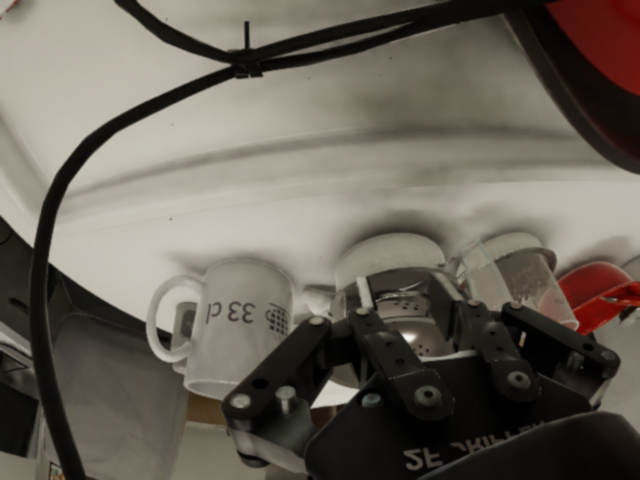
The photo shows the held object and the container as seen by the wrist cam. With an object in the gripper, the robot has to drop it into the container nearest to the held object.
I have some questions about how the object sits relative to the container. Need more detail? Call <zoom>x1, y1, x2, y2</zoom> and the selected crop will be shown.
<zoom>250, 200, 530, 480</zoom>
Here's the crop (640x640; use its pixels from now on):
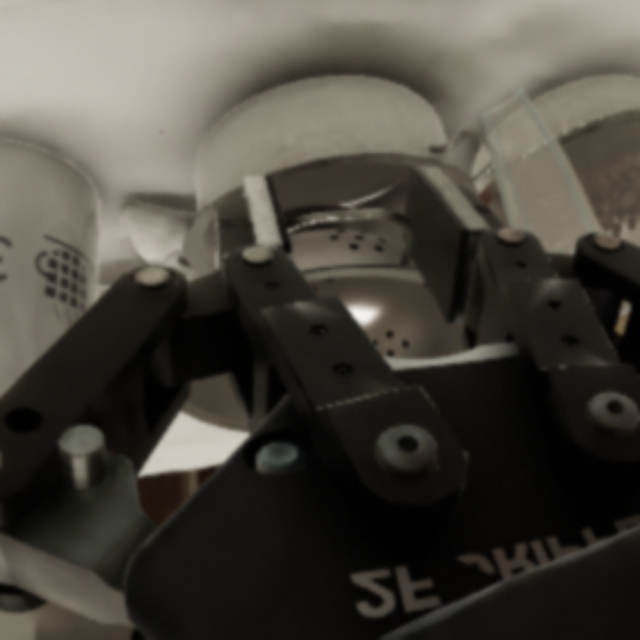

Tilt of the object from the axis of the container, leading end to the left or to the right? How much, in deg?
0.9 degrees left

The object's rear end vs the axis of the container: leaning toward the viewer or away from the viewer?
toward

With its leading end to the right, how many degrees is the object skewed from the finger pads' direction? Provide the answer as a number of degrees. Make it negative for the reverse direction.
0.2
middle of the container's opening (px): (334, 240)
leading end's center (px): (306, 260)
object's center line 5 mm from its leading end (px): (308, 273)
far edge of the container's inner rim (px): (339, 291)
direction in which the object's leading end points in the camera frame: [0.02, -0.63, 0.78]
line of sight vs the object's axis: 53.7 degrees
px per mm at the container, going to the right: 3.0
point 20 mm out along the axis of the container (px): (343, 295)
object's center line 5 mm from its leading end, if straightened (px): (308, 274)
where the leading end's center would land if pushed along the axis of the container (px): (304, 246)
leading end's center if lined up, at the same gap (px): (336, 255)
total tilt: 11.4 degrees
